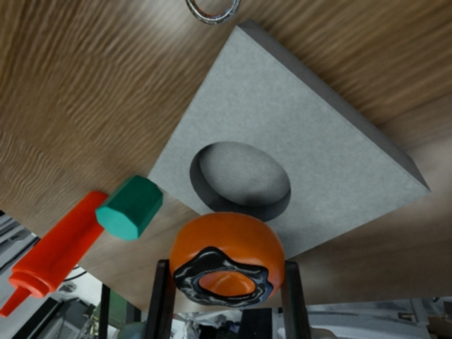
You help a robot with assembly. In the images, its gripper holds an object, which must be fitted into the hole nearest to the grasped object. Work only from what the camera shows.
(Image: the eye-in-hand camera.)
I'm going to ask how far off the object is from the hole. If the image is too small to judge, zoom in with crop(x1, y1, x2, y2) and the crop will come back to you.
crop(60, 59, 340, 339)
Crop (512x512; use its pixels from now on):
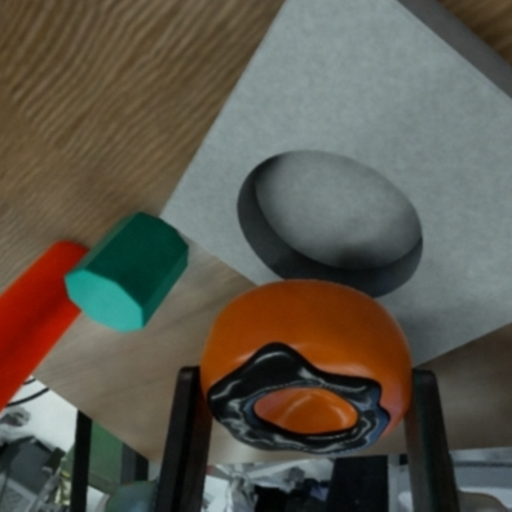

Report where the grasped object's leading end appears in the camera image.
(308, 334)

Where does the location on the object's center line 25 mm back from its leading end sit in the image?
(306, 415)

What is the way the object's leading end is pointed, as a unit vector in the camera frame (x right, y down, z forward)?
[0.03, -0.61, 0.79]

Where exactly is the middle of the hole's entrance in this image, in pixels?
(325, 234)

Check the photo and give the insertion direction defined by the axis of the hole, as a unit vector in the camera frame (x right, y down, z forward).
[0.29, -0.58, 0.76]

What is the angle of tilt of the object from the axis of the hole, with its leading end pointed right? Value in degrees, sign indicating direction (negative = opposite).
-14.8

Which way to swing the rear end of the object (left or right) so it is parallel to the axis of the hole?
left

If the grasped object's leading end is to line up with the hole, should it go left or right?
left

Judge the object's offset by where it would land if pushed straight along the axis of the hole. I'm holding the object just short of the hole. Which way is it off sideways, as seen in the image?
Right.

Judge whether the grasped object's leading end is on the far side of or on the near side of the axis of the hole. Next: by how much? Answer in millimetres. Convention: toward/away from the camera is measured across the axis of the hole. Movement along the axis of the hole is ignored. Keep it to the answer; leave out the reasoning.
far side, 21 mm

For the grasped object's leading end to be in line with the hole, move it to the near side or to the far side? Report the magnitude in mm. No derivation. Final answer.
near side, 21 mm

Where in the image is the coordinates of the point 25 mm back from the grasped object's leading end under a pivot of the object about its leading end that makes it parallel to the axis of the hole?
(282, 410)

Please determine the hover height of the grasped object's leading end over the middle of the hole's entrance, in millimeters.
24 mm

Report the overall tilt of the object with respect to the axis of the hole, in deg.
15.0°

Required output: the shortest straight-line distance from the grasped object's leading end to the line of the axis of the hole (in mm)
22 mm
